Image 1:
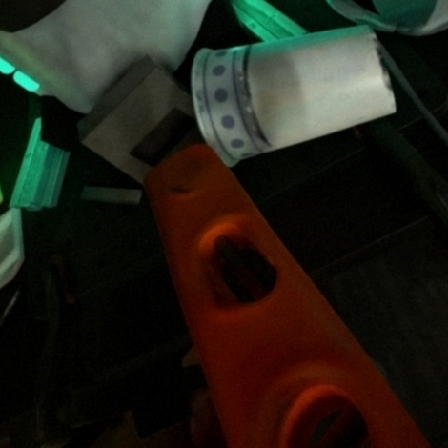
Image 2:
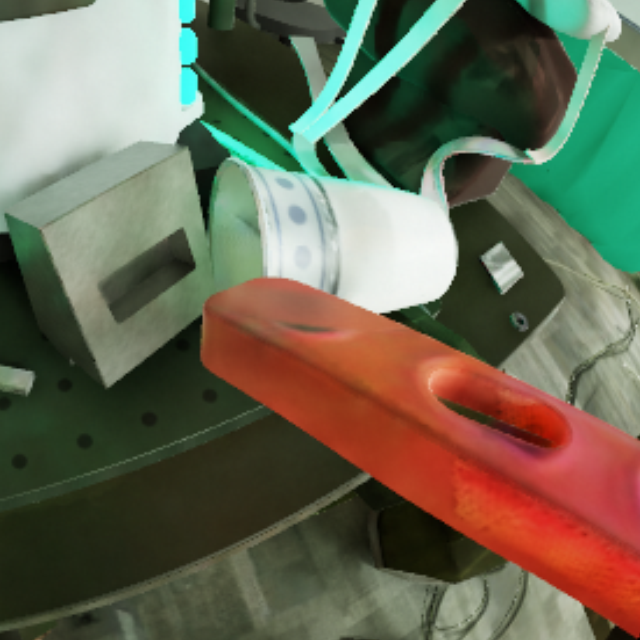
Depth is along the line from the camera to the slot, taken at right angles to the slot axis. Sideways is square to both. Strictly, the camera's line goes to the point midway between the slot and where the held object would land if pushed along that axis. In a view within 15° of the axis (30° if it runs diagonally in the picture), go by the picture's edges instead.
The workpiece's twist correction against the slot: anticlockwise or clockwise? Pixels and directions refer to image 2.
The twist correction is anticlockwise.
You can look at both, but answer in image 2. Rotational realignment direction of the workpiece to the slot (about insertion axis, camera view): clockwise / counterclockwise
counterclockwise
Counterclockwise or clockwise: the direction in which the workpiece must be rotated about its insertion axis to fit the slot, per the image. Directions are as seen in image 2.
counterclockwise
